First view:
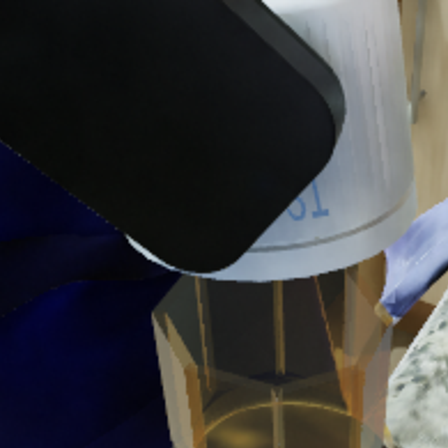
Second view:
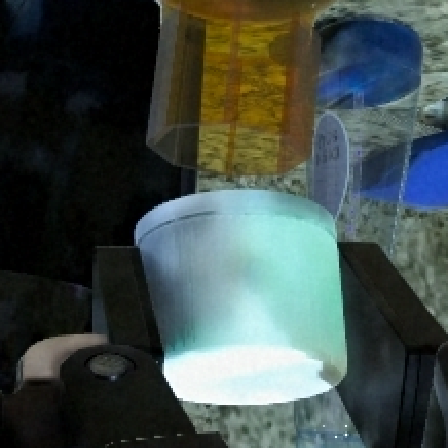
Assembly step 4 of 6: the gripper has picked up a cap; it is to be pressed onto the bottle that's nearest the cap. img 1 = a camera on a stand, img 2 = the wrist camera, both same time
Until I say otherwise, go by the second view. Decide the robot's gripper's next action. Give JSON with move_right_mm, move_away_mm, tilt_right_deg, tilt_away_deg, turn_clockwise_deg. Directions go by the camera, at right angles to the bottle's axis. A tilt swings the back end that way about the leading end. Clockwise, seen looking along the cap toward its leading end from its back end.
{"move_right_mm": -2.3, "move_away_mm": 0.0, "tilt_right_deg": -7, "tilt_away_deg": 9, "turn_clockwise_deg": 0}
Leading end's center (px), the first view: (274,207)
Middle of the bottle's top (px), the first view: (276,315)
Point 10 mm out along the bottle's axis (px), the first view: (274,245)
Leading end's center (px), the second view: (233,230)
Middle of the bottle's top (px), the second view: (227,151)
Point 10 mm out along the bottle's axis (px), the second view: (220,209)
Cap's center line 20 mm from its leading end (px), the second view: (237,351)
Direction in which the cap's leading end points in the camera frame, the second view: [0.04, -0.91, 0.42]
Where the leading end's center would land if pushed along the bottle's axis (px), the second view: (241,152)
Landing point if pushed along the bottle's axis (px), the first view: (277,302)
